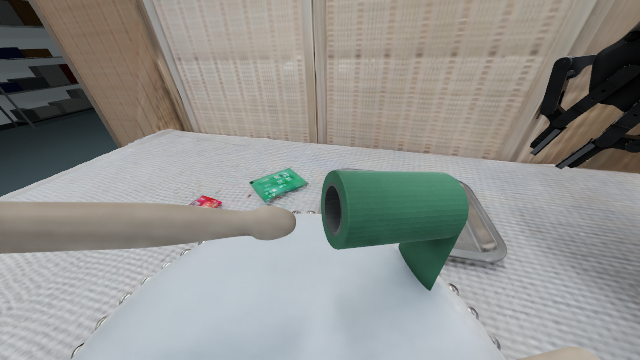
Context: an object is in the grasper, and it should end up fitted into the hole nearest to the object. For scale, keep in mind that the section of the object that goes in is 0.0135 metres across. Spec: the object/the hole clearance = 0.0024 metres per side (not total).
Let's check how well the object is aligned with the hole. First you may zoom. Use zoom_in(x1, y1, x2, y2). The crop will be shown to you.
zoom_in(190, 120, 410, 340)
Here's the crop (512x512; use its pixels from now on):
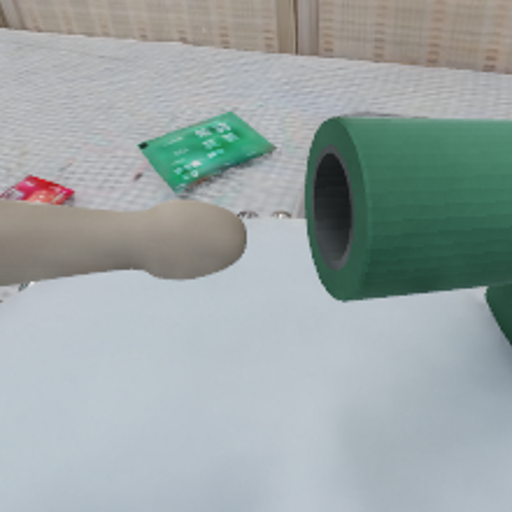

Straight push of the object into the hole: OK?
No. Swing the object's back end 2 degrees toward the bottom of the picture, pivoting on its leading end. Shift the object 4.5 mm toward the top of the picture and 8.0 mm toward the viewer. Then slide it straight in.

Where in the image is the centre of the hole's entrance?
[330, 207]

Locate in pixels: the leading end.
[246, 238]

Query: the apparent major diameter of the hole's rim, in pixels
110

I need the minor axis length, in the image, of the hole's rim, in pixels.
37

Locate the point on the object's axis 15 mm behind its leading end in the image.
[157, 239]

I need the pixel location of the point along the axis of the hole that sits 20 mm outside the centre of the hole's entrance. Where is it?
[210, 212]

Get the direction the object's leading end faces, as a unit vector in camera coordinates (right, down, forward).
[0.97, 0.03, 0.24]

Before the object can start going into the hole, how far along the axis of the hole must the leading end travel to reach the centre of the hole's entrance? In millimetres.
13.1 mm

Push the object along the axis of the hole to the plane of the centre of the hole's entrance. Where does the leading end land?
[317, 233]

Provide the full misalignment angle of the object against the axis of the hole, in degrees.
3
